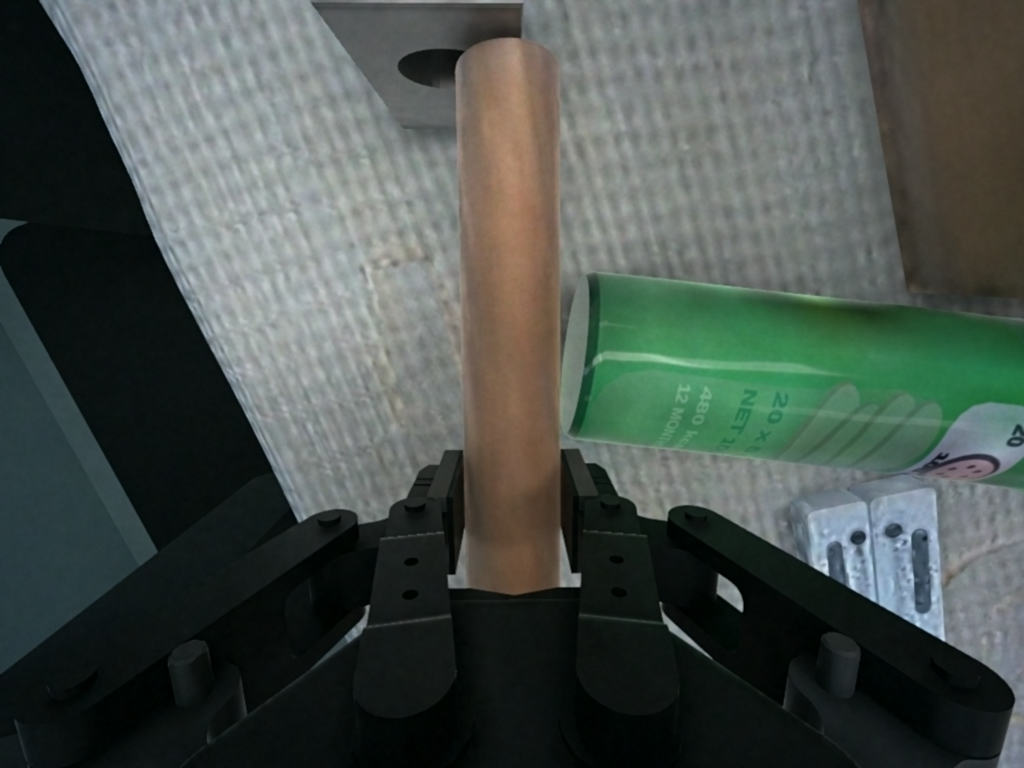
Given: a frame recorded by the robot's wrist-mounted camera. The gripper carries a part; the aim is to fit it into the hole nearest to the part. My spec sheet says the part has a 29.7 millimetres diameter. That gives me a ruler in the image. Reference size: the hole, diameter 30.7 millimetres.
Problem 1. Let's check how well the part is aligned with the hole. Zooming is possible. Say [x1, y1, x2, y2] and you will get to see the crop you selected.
[170, 0, 750, 580]
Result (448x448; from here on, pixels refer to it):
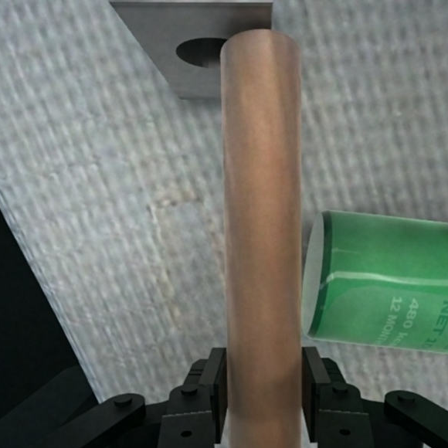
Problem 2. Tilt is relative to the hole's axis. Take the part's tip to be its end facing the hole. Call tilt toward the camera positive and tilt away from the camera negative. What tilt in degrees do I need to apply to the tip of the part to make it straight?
+7.0°
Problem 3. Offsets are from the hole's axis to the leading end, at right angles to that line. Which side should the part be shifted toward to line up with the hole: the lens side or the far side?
the far side
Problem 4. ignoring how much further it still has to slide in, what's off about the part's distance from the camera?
it's too close
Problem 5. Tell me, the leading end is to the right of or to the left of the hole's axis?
Right
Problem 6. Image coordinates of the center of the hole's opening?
(214, 54)
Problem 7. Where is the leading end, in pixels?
(260, 50)
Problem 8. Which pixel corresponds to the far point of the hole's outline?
(217, 69)
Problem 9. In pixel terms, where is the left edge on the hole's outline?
(176, 53)
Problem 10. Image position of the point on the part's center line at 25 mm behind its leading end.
(261, 120)
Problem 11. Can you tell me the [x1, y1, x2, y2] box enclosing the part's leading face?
[220, 26, 300, 70]
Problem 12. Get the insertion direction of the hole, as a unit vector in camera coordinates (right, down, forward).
[0.00, -0.98, -0.22]
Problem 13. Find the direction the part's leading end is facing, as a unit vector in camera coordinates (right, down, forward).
[-0.01, -1.00, -0.10]
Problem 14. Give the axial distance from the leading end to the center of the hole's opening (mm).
3.1 mm
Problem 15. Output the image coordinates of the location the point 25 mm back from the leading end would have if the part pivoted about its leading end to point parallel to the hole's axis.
(260, 123)
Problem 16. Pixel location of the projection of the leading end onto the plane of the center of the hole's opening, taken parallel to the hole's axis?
(260, 41)
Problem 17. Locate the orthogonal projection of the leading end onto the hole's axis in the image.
(215, 63)
